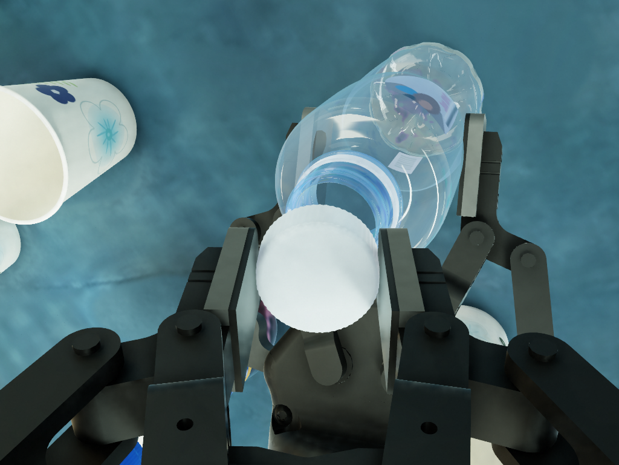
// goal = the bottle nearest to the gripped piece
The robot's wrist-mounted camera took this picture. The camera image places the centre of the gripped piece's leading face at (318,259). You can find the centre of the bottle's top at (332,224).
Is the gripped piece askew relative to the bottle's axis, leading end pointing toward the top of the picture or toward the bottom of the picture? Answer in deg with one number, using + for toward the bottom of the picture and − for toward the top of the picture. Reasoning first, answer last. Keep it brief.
Leading end at (318,259)
10 mm back along its center line: (317,277)
If it were straight, that would be at (307,276)
The difference has a component of 0.9 px toward the bottom of the picture
At about 3.59 px/mm, that's 0.9 / 3.59 = 0.3 mm
Its tail end leans asin(0.3 / 10) = 2° that way, so its leading end points toward the top of the picture
Answer: -2

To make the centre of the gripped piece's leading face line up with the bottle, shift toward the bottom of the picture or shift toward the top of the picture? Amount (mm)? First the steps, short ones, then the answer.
Leading end at (318,259), bottle at (332,224)
Gap along the axis ≈ 11.5 mm
Pushed straight on, it lands at (330,243)
Its miss has a component of 18.5 px toward the bottom of the picture
Scale that way ≈ 3.34 px/mm
Offset = 18.5 / 3.34 = 5.5 mm
Answer: 5.5 mm up

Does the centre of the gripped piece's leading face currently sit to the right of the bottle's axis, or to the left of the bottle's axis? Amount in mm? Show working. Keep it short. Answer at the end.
Leading end at (318,259), bottle at (332,224)
Gap along the axis ≈ 11.5 mm
Pushed straight on, it lands at (330,243)
Its miss has a component of 1.5 px to the left
Scale that way ≈ 3.51 px/mm
Offset = 1.5 / 3.51 = 0.4 mm
Answer: 0.4 mm left

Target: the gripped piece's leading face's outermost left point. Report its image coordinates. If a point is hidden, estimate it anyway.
(258,259)

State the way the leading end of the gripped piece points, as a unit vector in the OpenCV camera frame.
[0.04, -0.41, 0.91]

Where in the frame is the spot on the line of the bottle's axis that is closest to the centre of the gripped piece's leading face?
(320,240)
